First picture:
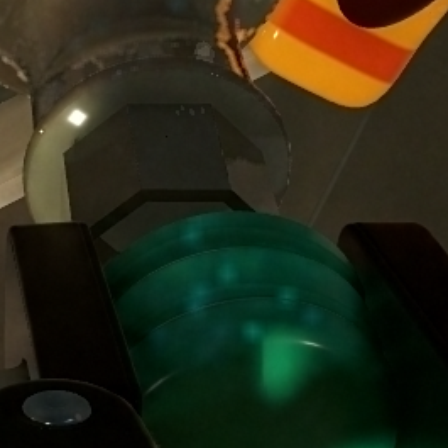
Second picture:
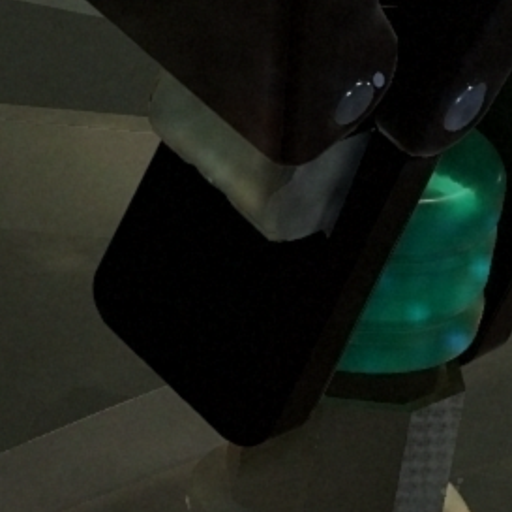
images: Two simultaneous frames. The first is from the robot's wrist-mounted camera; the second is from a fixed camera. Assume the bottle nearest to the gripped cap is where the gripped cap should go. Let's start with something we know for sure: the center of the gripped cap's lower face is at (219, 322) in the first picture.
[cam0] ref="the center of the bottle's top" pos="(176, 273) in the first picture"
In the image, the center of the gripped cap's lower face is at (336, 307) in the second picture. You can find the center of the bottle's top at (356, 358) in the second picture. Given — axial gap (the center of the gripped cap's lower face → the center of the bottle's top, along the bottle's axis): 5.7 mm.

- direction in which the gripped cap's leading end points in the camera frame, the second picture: [-0.20, 0.88, 0.44]
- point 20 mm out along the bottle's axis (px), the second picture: (392, 161)

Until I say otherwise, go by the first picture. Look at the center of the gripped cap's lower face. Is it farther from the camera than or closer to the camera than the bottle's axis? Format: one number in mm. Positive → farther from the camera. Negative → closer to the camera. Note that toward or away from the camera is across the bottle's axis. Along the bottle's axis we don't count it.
2

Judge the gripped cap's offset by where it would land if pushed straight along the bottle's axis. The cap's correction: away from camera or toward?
Toward the camera.
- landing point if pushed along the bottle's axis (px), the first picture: (210, 281)
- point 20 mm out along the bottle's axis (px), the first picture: (207, 428)

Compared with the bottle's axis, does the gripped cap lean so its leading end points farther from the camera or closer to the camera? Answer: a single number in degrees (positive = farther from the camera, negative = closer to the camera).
1

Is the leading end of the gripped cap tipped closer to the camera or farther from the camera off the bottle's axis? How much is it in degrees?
farther, 1°
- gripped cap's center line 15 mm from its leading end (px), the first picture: (246, 439)
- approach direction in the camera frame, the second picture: [-0.18, 0.89, 0.43]

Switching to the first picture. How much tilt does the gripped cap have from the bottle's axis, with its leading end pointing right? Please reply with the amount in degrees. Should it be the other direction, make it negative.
0
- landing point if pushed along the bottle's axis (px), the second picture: (326, 363)

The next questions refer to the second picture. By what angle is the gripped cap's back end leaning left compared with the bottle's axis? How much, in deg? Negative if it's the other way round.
-1
